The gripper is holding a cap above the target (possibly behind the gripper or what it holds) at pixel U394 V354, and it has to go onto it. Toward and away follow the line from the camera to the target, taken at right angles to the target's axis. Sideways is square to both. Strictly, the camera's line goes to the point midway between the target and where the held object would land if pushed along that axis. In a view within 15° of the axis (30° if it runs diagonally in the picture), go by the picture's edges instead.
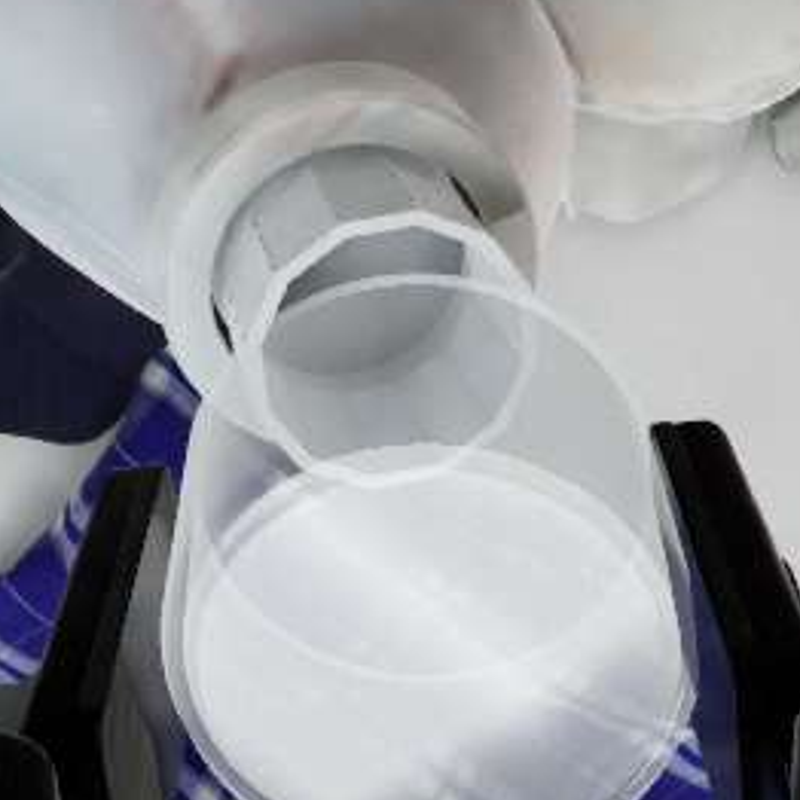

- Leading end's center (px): [420, 488]
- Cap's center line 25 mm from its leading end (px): [426, 661]
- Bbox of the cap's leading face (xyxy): [186, 272, 657, 682]
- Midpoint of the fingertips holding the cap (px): [422, 527]
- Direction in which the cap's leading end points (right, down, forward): [0.05, -0.33, 0.94]
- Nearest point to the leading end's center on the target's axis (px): [506, 553]
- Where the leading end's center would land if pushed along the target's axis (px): [326, 300]
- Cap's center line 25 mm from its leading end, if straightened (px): [499, 648]
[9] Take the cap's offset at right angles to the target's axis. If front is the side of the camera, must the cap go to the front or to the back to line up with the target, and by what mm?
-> To the back, 11.5 mm.
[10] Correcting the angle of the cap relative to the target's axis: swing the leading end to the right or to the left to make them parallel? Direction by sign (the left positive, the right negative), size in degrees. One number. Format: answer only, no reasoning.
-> +13
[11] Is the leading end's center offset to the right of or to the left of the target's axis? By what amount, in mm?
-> Left, 4.6 mm
